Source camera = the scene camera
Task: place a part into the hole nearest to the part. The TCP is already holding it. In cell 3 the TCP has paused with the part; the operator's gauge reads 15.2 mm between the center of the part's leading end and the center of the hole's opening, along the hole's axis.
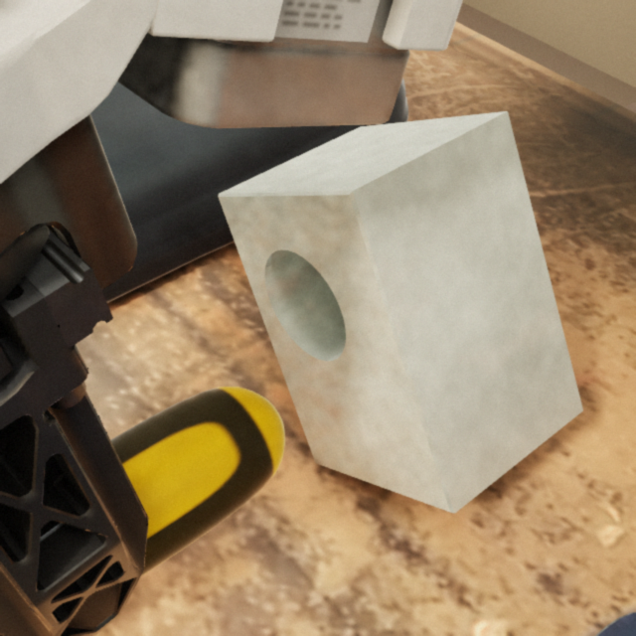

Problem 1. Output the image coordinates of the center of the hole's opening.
(303, 306)
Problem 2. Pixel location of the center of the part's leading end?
(273, 414)
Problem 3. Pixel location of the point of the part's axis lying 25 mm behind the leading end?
(176, 474)
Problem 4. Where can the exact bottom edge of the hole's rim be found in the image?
(336, 359)
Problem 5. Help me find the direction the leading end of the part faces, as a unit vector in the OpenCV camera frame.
[0.76, -0.44, 0.48]
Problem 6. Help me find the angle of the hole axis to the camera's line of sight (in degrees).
60.6°
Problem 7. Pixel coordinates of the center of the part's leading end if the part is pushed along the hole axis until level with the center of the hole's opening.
(325, 380)
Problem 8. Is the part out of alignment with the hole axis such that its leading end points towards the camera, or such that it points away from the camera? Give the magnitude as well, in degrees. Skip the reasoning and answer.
Towards, 1.0°
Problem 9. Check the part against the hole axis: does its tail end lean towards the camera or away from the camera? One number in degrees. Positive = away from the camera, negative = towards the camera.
1.0
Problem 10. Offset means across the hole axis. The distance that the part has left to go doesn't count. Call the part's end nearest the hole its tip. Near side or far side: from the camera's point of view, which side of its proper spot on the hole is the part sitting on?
Far side
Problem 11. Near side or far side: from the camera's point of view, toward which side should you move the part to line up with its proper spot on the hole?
Near side
